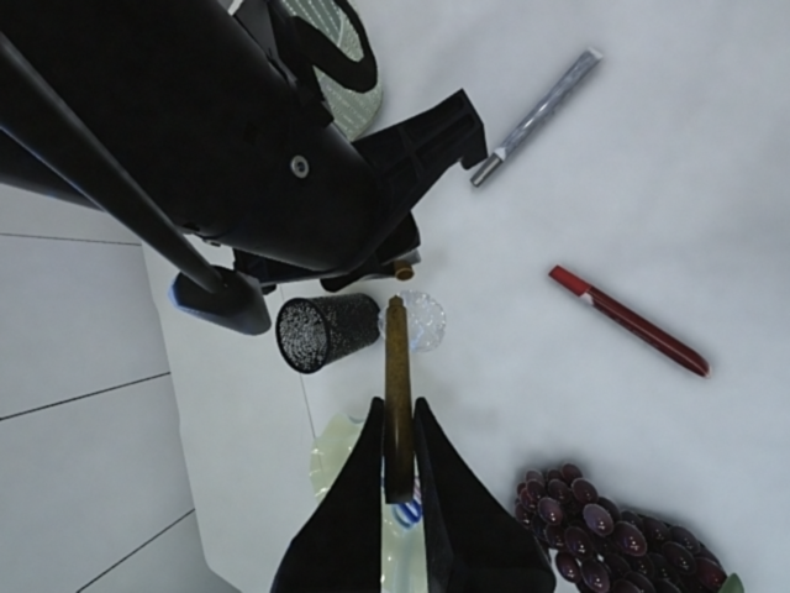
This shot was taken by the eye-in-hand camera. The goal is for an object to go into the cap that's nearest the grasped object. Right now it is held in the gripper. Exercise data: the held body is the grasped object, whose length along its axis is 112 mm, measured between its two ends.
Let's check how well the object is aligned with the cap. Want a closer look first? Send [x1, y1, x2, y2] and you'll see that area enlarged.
[310, 260, 440, 390]
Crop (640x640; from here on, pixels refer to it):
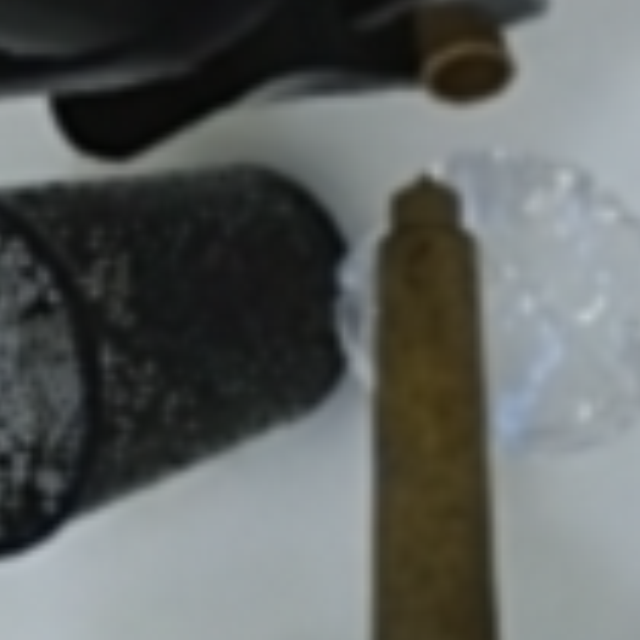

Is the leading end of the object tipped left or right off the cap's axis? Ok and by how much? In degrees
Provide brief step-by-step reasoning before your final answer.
Leading end at (426, 174)
50 mm back along its center line: (432, 507)
If it were straight, that would be at (484, 510)
The difference has a component of 49.8 px left
At about 8.44 px/mm, that's 49.8 / 8.44 = 5.9 mm
Its tail end leans asin(5.9 / 50) = 7° that way, so its leading end points right
Answer: 7° right
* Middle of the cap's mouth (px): (469, 76)
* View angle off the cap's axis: 51°
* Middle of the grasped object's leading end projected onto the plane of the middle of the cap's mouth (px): (410, 84)
